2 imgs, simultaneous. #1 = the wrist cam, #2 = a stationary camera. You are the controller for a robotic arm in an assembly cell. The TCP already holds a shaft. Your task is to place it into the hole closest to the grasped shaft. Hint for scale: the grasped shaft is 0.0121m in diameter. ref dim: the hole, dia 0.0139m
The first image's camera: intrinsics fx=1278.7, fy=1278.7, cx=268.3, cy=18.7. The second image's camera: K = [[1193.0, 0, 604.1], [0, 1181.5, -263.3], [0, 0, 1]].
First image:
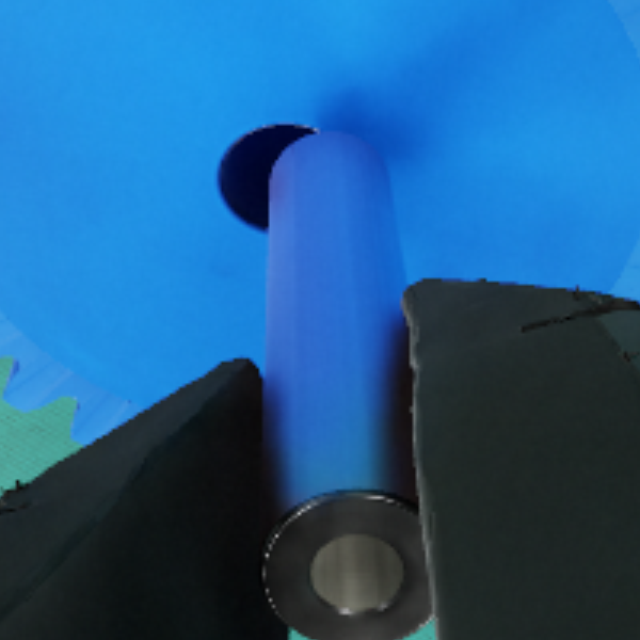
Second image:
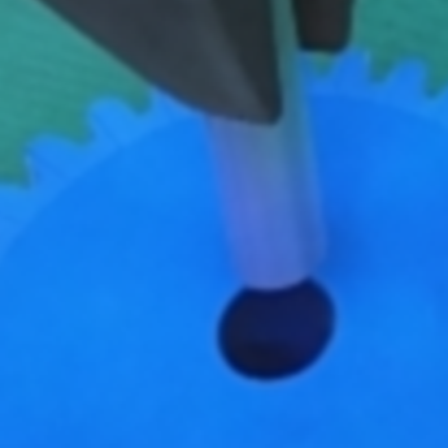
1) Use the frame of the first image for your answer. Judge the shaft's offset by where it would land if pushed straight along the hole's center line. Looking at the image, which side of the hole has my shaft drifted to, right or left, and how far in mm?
Right, 4.4 mm
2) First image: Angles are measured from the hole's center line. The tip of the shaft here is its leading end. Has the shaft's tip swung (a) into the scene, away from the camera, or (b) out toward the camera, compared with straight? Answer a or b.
a
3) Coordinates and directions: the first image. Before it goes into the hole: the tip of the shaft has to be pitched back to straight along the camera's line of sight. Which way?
Toward the lens
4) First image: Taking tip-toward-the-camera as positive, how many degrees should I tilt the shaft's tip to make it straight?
11 degrees
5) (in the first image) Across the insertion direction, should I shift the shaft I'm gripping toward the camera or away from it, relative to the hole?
I should shift it away from the camera.
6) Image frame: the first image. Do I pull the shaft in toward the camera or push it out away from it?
Push it out away from the camera, 4.3 mm.
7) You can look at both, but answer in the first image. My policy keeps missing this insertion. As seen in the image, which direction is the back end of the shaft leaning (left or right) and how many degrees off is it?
Right, 2 degrees
